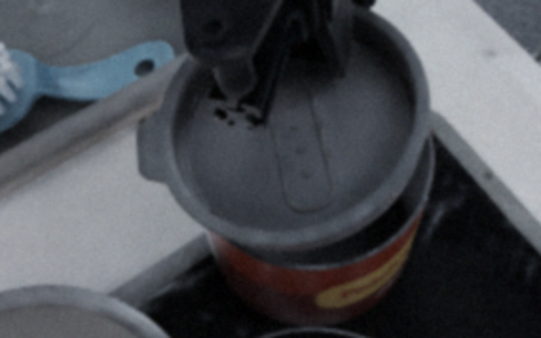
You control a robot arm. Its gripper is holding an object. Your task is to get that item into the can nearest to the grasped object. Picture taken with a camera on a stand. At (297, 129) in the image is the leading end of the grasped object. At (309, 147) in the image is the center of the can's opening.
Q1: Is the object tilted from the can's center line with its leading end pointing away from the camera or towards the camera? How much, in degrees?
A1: towards, 1 degree

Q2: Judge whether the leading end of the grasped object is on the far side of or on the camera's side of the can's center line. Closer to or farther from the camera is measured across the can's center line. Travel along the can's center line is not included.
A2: camera's side

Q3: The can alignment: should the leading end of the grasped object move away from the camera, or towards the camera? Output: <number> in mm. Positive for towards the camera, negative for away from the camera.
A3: -2.9

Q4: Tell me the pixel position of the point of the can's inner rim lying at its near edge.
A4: (312, 266)

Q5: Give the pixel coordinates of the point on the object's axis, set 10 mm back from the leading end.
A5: (287, 108)

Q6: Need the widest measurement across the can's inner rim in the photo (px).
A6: 239 px

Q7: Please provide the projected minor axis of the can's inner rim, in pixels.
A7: 215 px

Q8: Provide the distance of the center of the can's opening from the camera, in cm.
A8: 20.2 cm

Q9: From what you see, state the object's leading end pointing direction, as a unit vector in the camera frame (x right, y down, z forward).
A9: [0.27, 0.57, 0.78]

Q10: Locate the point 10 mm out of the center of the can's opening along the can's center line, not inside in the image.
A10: (309, 129)

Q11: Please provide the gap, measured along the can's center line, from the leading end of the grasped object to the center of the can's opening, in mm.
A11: 15.6 mm

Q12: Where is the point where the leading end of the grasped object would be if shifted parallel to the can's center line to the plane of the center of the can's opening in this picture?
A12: (298, 157)

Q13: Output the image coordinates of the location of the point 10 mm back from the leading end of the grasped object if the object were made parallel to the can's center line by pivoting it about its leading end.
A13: (296, 108)
